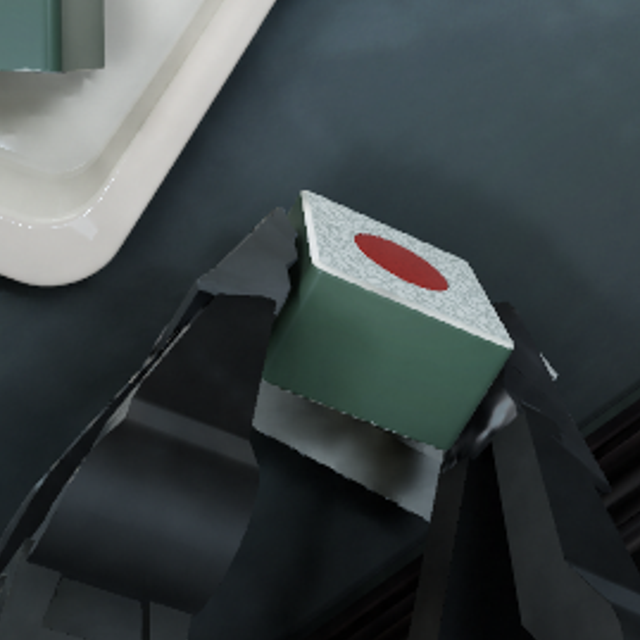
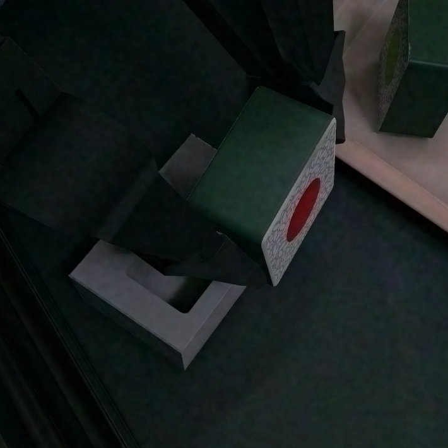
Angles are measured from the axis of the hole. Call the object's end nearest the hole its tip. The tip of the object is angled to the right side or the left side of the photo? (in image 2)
It is angled to the right side.
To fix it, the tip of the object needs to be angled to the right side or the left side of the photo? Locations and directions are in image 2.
It needs to be angled to the left side.
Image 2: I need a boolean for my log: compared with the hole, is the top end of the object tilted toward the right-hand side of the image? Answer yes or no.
no
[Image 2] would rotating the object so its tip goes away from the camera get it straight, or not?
no
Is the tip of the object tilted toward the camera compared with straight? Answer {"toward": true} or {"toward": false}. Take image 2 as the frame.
{"toward": false}
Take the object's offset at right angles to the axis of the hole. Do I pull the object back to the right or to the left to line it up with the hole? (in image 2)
left
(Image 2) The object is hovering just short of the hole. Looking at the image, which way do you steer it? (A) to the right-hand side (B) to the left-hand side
B
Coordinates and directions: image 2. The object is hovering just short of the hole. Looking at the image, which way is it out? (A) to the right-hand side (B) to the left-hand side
A
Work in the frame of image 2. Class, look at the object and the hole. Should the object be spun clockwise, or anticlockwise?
clockwise
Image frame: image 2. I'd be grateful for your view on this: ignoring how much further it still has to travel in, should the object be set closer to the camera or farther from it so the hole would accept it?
closer
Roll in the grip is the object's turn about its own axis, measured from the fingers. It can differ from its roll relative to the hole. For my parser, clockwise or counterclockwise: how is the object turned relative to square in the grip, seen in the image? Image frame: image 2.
counterclockwise
